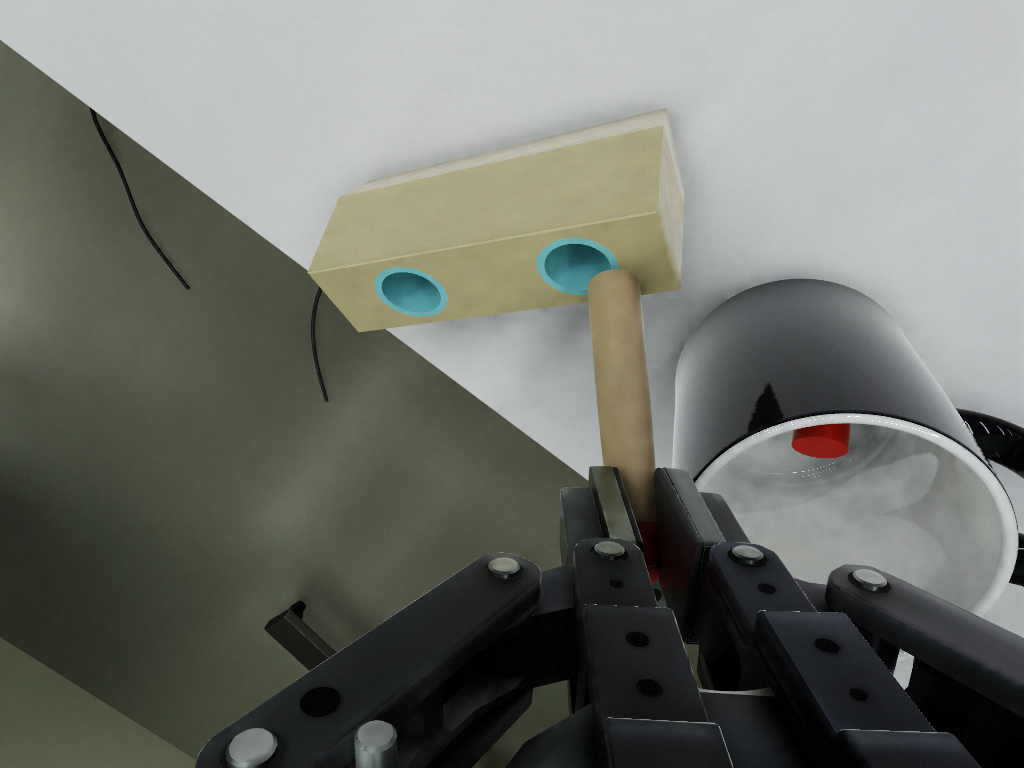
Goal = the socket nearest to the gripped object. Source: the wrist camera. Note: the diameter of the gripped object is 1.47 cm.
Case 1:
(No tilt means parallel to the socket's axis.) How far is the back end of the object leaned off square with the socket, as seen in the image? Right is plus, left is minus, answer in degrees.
8.4°

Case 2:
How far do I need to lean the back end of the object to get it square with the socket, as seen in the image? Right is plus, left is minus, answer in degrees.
-8.4°

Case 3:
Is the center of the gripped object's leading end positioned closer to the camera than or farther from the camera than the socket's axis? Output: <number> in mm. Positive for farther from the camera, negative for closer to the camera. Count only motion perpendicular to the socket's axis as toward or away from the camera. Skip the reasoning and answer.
4

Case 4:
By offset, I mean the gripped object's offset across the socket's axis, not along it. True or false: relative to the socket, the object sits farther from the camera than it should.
True

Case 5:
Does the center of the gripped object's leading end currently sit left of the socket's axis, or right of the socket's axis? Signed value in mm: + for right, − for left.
11

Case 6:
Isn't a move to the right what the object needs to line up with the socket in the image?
No

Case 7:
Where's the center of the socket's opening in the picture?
(577, 267)

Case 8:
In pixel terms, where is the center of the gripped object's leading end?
(613, 287)

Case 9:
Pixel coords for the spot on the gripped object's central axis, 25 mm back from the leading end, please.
(619, 358)

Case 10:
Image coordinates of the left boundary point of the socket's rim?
(544, 264)

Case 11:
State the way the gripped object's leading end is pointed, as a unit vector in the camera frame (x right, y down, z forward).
[0.01, -0.82, 0.57]

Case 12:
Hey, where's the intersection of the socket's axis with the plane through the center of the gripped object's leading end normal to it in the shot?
(576, 272)

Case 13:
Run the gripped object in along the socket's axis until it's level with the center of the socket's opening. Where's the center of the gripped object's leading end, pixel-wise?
(613, 282)
